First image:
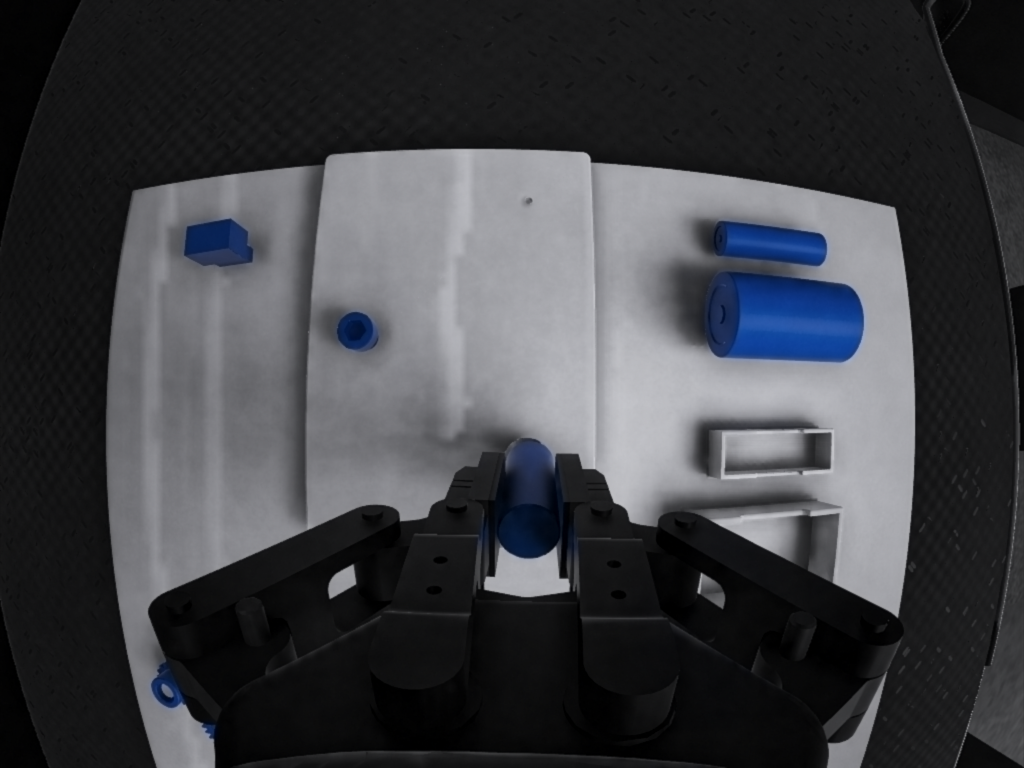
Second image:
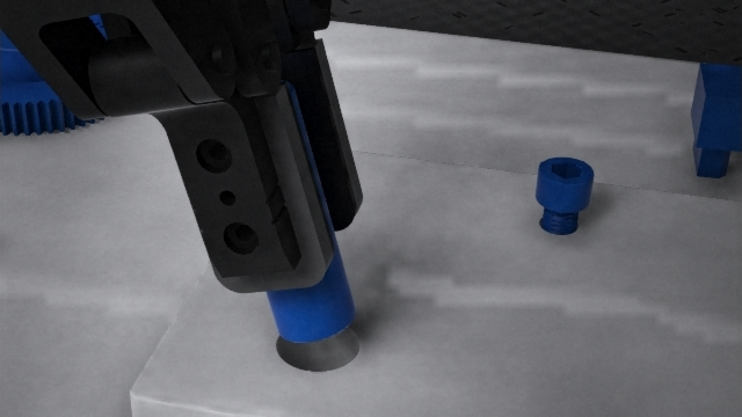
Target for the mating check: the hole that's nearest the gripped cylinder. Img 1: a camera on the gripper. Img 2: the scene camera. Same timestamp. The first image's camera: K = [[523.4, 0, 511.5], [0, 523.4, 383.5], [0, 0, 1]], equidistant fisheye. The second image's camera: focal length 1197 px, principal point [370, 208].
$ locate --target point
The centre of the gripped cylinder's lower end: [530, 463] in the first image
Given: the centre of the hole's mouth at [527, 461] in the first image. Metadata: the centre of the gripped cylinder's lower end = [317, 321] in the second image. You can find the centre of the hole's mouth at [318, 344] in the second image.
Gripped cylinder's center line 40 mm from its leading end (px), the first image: [529, 516]
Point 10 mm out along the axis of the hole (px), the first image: [528, 464]
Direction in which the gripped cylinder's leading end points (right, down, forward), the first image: [0.04, -0.22, 0.98]
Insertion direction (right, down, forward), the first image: [-0.03, 0.06, 1.00]
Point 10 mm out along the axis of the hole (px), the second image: [318, 304]
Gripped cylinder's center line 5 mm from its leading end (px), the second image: [311, 300]
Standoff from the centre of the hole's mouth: 6 mm
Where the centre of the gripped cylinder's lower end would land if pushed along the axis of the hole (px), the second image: [317, 346]
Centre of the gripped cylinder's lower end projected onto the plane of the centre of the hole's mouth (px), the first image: [529, 461]
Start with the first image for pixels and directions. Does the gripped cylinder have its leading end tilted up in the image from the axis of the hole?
Yes
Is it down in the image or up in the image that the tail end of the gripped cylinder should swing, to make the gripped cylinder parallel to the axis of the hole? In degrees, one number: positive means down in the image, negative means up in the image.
-16.0
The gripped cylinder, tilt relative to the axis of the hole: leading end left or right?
Right
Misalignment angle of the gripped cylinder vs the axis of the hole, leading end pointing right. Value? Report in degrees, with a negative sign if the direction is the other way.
3.7
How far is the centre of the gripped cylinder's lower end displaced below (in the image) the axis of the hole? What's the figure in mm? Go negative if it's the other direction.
0
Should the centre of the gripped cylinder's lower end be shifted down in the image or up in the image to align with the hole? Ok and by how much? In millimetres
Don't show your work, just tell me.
0 mm
